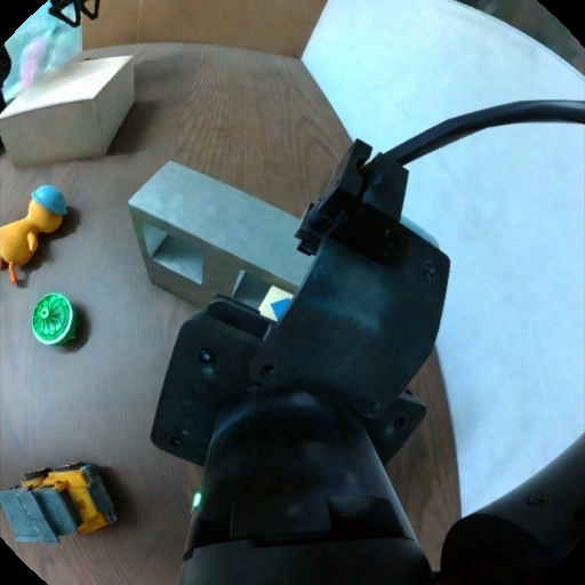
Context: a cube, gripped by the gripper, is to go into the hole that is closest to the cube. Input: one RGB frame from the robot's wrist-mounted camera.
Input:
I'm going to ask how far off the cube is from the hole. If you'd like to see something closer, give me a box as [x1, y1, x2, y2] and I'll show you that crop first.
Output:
[170, 230, 380, 440]
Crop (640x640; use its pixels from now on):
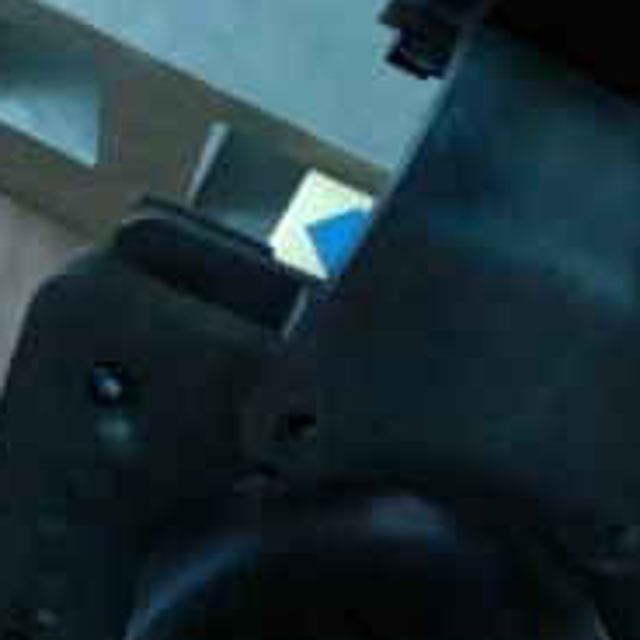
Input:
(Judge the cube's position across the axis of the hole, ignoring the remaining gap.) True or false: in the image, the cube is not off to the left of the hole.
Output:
True
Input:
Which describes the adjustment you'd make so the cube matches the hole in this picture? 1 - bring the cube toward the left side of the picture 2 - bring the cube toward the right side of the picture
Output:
1
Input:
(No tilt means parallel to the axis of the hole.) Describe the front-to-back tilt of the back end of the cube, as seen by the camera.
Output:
Leaning away from the camera
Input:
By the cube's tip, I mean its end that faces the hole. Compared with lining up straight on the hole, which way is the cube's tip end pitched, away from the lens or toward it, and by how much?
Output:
Toward the lens, 2°
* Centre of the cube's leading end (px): [383, 254]
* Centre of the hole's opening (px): [295, 218]
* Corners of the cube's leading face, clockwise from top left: [312, 167], [524, 266], [436, 320], [266, 244]
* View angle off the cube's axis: 66 deg
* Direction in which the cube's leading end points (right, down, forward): [0.32, -0.83, 0.46]
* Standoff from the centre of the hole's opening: 1.1 mm
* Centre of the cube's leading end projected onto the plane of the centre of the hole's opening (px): [384, 250]
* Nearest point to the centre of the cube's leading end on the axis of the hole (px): [293, 222]
